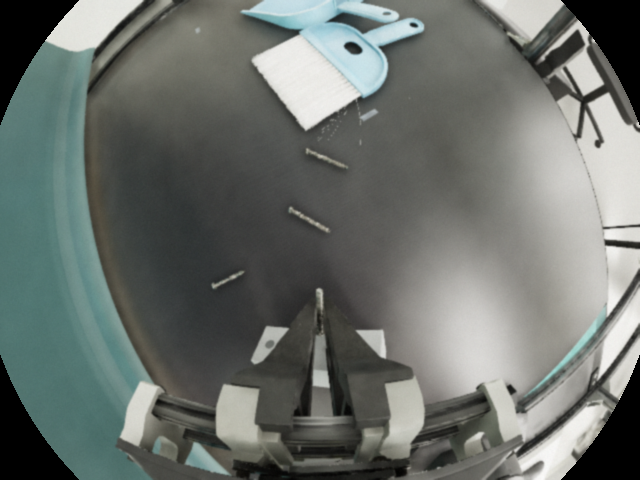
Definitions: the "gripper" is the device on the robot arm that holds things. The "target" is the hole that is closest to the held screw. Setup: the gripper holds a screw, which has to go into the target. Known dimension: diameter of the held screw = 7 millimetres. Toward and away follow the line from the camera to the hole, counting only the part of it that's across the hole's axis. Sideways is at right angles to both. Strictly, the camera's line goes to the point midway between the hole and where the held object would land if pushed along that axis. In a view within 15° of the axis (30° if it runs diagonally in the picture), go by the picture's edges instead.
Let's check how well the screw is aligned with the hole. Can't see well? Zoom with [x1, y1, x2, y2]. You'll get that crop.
[270, 270, 370, 370]
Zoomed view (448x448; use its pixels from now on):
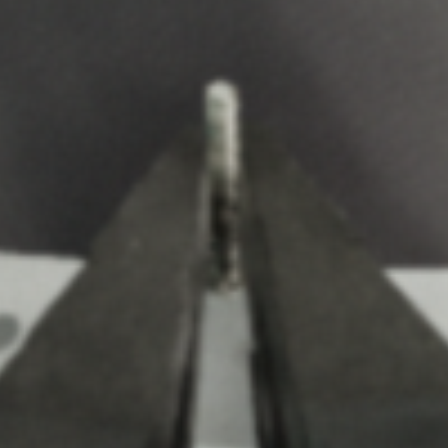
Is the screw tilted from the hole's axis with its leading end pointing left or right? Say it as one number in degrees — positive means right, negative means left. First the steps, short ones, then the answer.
Leading end at [225, 284]
30 mm back along its center line: [223, 158]
If it were straight, that would be at [163, 159]
The difference has a component of 54.0 px right
At about 7.58 px/mm, that's 54.0 / 7.58 = 7.1 mm
Its rear end leans asin(7.1 / 30) = 14° that way, so its leading end points left
Final answer: -14
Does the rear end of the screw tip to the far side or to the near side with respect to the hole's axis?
near side
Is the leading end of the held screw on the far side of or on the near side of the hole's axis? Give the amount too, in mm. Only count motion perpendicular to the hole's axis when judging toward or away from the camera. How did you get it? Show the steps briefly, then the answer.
Leading end at [225, 284], hole at [256, 357]
Gap along the axis ≈ 15.3 mm
Pushed straight in, it lands at [251, 335]
Its miss has a component of 21.7 px to the far side
Scale that way ≈ 5.0 px/mm
Offset = 21.7 / 5.0 = 4.3 mm
Final answer: far side, 4.3 mm
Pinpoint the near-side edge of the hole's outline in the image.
[266, 376]
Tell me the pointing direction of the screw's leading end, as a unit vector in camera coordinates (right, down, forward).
[0.01, 0.84, 0.55]
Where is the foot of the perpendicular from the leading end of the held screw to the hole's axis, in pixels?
[230, 307]
